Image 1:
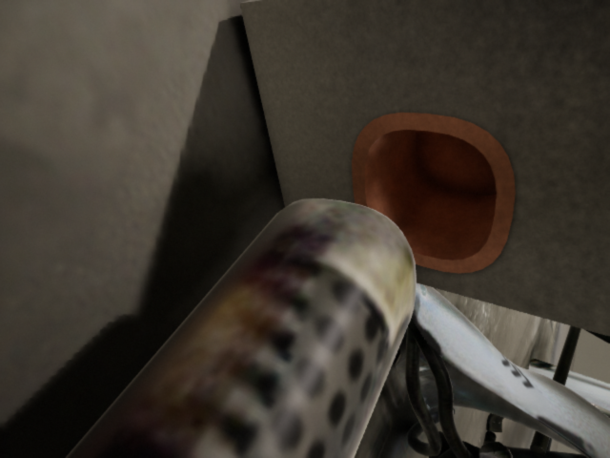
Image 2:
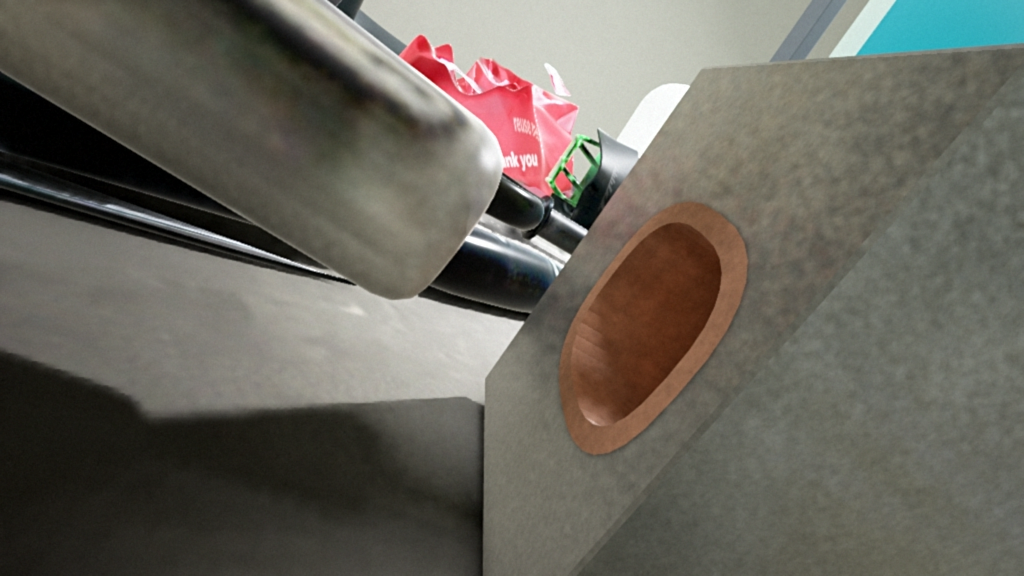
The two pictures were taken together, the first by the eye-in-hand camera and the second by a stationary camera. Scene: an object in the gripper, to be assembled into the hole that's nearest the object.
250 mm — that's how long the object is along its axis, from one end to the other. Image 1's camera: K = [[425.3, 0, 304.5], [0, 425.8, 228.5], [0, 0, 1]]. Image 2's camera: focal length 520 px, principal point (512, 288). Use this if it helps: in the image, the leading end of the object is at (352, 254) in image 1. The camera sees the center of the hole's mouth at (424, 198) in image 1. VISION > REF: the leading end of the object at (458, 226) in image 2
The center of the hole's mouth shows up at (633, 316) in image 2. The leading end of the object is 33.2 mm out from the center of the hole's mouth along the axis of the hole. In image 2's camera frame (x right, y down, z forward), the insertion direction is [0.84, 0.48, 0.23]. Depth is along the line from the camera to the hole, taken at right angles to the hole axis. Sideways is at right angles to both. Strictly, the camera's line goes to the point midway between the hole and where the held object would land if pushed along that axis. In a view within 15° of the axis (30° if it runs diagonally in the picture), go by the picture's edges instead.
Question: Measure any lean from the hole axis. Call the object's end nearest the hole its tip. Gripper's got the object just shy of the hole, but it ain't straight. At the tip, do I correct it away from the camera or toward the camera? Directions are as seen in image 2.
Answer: Toward

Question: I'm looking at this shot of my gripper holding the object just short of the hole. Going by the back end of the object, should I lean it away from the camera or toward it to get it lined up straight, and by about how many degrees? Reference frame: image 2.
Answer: Away from the camera, 5°

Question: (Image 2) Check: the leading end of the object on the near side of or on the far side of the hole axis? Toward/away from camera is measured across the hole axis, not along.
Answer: Far side

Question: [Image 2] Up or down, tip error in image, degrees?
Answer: Down 4°

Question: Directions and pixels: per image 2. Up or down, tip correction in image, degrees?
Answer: Up 4°

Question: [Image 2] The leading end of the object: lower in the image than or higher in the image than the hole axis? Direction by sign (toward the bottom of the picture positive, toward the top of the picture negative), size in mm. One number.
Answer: 2
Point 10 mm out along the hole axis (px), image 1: (409, 218)
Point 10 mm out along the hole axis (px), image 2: (586, 288)
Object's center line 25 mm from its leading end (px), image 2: (323, 132)
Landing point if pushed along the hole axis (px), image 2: (617, 319)
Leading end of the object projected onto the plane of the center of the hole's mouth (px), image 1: (413, 182)

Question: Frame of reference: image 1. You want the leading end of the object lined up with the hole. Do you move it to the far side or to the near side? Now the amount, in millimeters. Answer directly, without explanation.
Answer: 2 mm to the far side

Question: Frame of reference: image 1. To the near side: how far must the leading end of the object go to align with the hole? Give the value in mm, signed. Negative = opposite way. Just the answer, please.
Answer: -2

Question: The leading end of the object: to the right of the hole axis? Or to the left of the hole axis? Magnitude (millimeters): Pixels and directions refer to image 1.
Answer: 5 mm left
